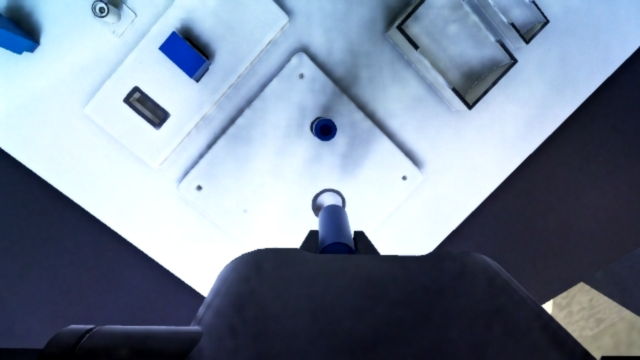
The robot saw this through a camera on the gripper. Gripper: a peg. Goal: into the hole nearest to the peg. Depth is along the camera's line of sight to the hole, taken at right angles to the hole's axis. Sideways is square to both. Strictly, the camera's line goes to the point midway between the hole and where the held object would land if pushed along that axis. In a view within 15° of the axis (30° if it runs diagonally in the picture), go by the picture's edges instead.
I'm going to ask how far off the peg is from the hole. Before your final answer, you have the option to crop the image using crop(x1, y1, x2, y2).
crop(270, 160, 400, 290)
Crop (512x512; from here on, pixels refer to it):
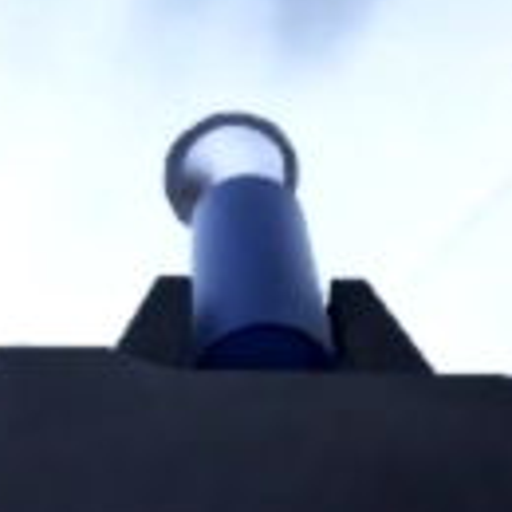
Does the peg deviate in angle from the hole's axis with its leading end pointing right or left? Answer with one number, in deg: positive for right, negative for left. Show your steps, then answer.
Leading end at [248, 228]
30 mm back along its center line: [256, 317]
If it were straight, that would be at [286, 311]
The difference has a component of 29.5 px left
At about 8.53 px/mm, that's 29.5 / 8.53 = 3.5 mm
Its back end leans asin(3.5 / 30) = 7° that way, so its leading end points right
So: 7
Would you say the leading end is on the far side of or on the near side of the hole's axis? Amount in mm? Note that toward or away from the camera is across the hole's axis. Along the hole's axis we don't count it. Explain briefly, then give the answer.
Leading end at [248, 228], hole at [232, 177]
Gap along the axis ≈ 32.8 mm
Pushed straight in, it lands at [218, 161]
Its miss has a component of 20.6 px to the near side
Scale that way ≈ 5.93 px/mm
Offset = 20.6 / 5.93 = 3.5 mm
So: Near side, 3.5 mm
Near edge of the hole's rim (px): [211, 130]
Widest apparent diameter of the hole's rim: 106 px
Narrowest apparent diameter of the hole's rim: 100 px
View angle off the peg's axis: 20°
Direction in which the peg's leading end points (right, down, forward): [0.00, -0.25, 0.97]
